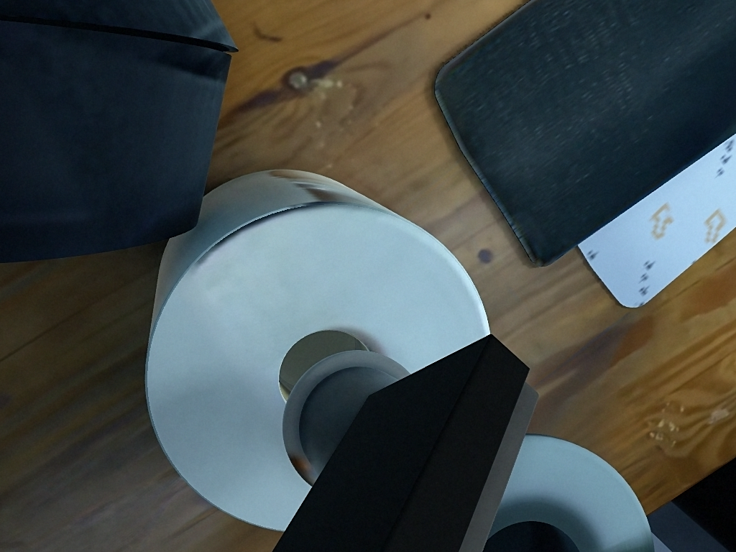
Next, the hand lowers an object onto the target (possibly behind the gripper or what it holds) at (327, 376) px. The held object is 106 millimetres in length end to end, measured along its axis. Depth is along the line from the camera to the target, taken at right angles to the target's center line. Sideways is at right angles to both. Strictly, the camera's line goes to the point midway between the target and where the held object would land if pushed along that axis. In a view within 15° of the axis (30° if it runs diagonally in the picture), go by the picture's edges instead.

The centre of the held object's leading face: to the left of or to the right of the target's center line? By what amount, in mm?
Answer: right, 1.7 mm
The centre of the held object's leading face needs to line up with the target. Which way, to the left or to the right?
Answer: left
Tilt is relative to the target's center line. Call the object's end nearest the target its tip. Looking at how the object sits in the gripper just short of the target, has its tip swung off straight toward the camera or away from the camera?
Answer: Its tip has swung 11.0° away from the camera.
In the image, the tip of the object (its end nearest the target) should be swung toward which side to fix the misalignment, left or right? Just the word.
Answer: right
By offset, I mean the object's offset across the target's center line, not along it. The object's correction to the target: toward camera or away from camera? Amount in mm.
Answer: Toward camera, 5.7 mm.
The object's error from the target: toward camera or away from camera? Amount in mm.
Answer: Away from camera, 5.7 mm.
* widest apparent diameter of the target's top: 354 px
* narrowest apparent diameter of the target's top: 325 px
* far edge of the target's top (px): [390, 514]
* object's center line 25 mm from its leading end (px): [377, 444]
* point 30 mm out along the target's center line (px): [345, 416]
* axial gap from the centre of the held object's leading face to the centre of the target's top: 24.6 mm
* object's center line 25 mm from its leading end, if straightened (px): [375, 466]
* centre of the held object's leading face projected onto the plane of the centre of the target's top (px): [339, 389]
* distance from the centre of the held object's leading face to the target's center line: 6.0 mm
